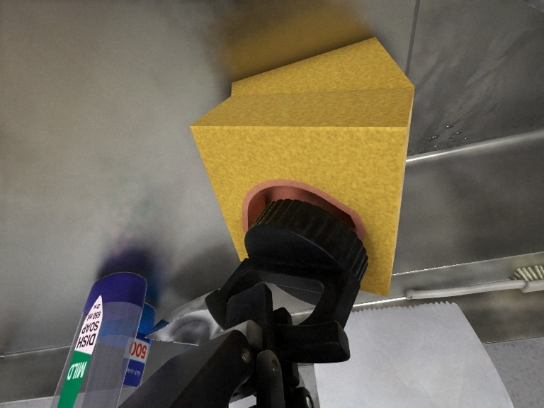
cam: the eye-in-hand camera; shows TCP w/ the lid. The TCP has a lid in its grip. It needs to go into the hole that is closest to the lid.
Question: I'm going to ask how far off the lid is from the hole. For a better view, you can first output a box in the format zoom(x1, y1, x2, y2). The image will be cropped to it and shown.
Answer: zoom(180, 50, 490, 360)
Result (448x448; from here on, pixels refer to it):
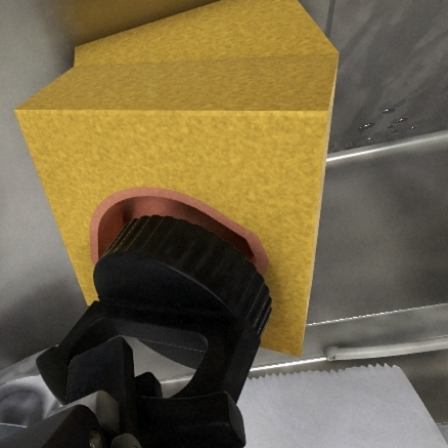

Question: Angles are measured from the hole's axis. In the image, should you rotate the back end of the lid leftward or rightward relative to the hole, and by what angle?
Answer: Rightward, 6°

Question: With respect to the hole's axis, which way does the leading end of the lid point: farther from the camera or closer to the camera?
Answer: closer

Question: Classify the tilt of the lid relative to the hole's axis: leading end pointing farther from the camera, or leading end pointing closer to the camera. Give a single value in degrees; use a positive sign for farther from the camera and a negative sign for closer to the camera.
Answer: -7

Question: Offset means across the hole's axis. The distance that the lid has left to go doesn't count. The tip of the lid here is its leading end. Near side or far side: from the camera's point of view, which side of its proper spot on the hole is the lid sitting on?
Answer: Near side

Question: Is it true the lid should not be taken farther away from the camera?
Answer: No

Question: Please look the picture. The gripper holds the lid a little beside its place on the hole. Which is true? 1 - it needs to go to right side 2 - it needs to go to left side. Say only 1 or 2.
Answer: 2

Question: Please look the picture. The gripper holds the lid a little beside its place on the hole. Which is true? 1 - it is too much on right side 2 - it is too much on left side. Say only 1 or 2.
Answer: 1

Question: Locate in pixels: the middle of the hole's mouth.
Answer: (168, 261)

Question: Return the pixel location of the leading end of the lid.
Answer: (188, 278)

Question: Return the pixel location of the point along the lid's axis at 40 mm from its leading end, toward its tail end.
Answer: (140, 359)

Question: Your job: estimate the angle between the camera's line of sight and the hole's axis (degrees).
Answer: 50°

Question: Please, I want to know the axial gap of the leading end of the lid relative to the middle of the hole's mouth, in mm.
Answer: 7.6 mm

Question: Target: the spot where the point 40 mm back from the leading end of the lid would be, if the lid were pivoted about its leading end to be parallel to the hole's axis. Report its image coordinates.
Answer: (152, 359)

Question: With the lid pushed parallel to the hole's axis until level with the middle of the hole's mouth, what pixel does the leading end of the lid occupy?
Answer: (194, 265)
